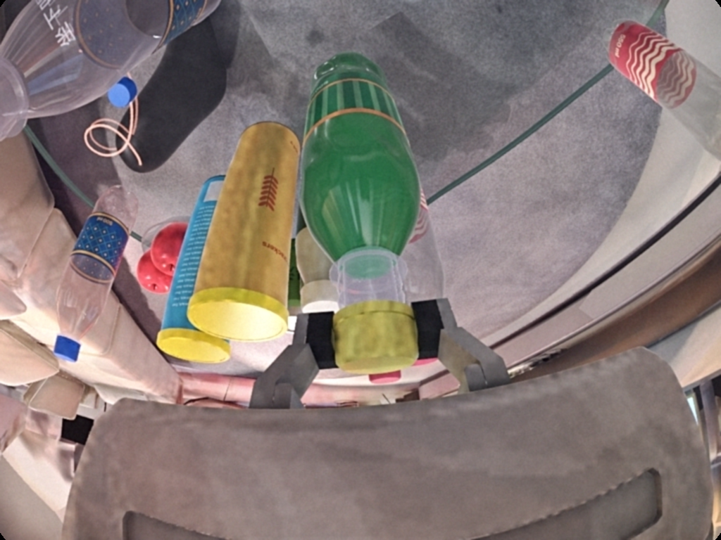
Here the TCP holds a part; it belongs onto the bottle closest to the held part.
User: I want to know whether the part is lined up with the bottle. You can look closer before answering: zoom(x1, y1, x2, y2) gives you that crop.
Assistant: zoom(290, 260, 430, 400)
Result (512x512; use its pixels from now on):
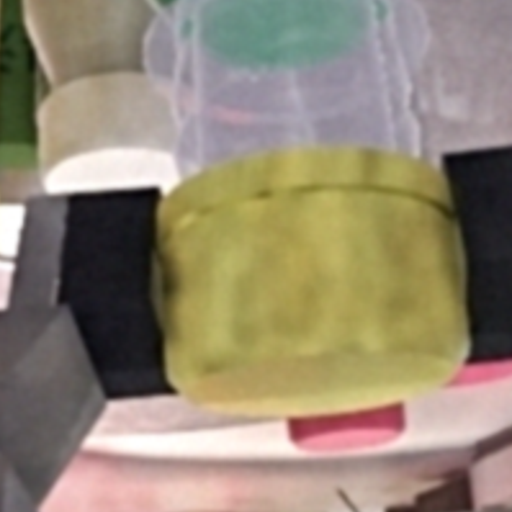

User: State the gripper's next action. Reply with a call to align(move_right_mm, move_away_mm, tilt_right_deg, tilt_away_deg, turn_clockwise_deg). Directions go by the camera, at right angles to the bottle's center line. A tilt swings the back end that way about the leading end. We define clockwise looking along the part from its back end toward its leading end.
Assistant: align(-0.2, 1.5, 0, -1, 0)
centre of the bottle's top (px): (301, 191)
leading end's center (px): (304, 209)
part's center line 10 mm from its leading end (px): (312, 299)
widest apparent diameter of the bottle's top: 236 px
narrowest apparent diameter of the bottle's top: 97 px
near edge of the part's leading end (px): (298, 147)
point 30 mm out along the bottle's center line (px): (327, 465)
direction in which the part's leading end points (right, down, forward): [-0.07, -0.85, 0.52]
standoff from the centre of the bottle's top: 2.8 mm
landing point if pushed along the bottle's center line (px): (302, 185)
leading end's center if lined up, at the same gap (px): (303, 215)
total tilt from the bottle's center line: 1°
